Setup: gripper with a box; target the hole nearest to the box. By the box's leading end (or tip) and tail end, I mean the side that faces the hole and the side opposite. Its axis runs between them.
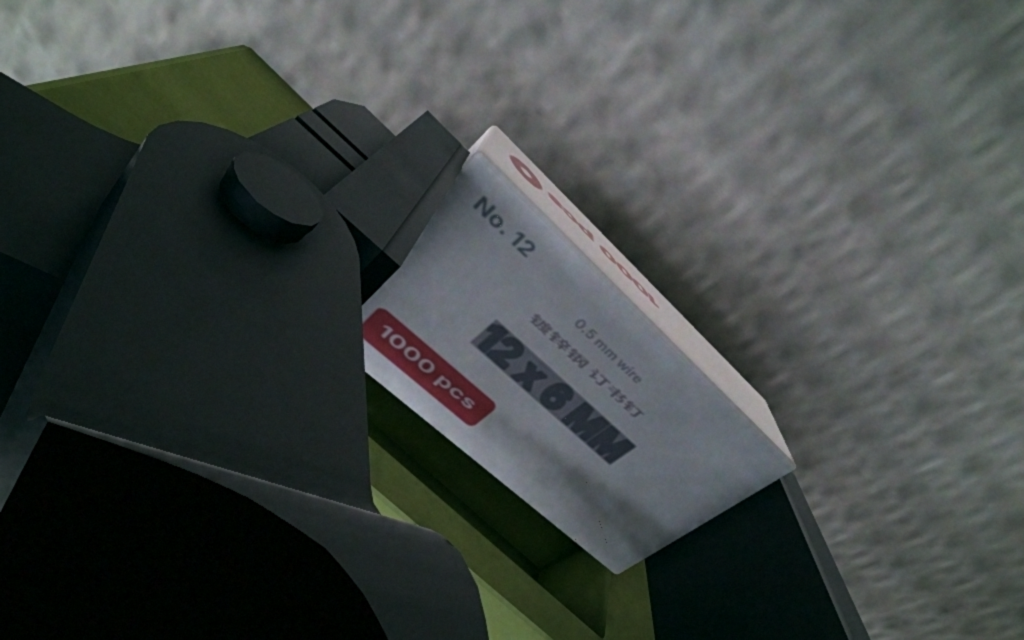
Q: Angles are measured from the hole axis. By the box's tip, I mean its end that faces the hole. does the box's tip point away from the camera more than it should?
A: no
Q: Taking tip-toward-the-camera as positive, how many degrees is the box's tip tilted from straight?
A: 6 degrees
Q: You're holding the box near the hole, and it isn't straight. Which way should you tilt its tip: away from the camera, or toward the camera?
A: away
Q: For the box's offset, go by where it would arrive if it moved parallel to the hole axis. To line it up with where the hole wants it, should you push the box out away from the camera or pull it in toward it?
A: Pull in
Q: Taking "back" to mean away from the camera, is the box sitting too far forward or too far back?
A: too far back
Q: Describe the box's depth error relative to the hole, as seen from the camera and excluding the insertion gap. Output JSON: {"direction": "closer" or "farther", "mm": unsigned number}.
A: {"direction": "farther", "mm": 0.7}
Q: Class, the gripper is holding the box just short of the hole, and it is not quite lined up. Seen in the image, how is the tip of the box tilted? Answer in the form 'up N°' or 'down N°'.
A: down 3°
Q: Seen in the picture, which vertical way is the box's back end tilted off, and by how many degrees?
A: Up, 3°
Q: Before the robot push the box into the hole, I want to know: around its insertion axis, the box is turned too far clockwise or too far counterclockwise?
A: Too far counterclockwise
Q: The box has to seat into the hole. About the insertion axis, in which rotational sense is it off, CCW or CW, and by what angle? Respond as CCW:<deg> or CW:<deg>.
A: CCW:4
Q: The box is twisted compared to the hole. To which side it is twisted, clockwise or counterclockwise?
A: Counterclockwise
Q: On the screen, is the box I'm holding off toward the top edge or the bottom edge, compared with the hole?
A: top
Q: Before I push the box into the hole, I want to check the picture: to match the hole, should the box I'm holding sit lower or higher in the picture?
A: lower
